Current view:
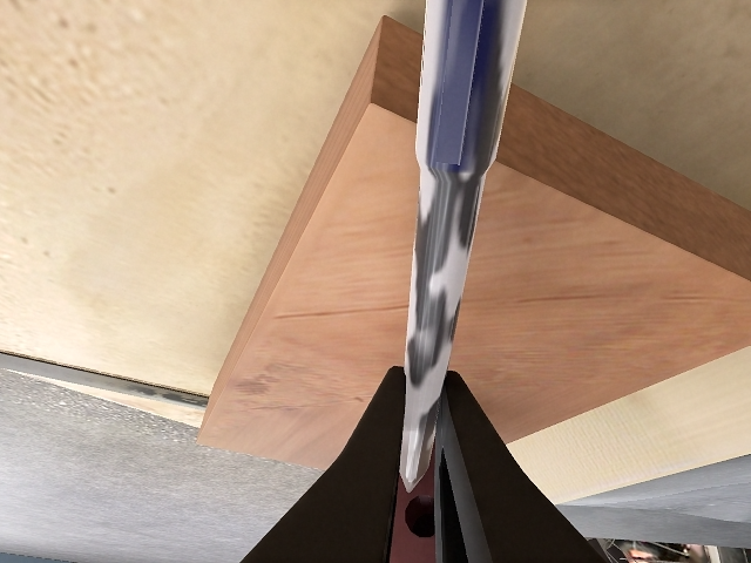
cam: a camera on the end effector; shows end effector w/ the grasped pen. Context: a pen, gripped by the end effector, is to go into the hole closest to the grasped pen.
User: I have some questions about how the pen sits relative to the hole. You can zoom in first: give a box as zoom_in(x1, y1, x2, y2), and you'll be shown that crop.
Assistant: zoom_in(340, 400, 490, 550)
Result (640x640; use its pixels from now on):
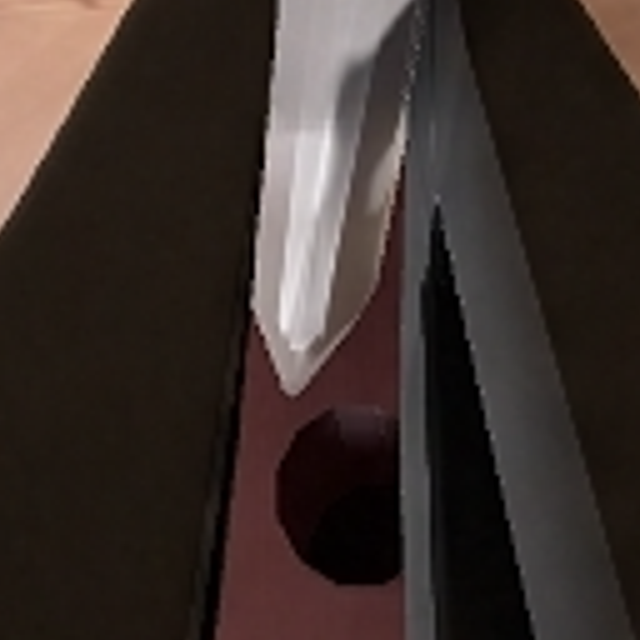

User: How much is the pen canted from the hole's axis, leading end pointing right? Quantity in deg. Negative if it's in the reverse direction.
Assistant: -9

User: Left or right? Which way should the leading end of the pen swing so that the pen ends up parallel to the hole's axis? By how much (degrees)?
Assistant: Right, 9°

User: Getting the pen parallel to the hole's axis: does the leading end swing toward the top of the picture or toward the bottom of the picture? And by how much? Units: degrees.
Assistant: Up, 11°

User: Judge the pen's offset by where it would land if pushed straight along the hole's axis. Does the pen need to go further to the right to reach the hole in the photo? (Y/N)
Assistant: Y

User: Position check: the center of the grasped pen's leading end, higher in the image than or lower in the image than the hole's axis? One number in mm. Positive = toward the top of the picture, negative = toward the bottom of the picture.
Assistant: 5.3

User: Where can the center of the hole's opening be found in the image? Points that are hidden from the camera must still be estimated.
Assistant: [357, 493]

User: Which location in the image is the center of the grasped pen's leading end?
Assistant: [292, 388]

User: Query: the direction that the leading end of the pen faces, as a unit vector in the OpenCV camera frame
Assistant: [-0.01, 0.75, 0.66]

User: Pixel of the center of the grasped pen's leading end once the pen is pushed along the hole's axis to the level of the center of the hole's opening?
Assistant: [298, 406]

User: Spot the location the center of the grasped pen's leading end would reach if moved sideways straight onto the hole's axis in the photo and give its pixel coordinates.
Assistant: [353, 478]

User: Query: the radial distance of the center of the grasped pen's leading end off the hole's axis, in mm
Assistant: 6.3 mm
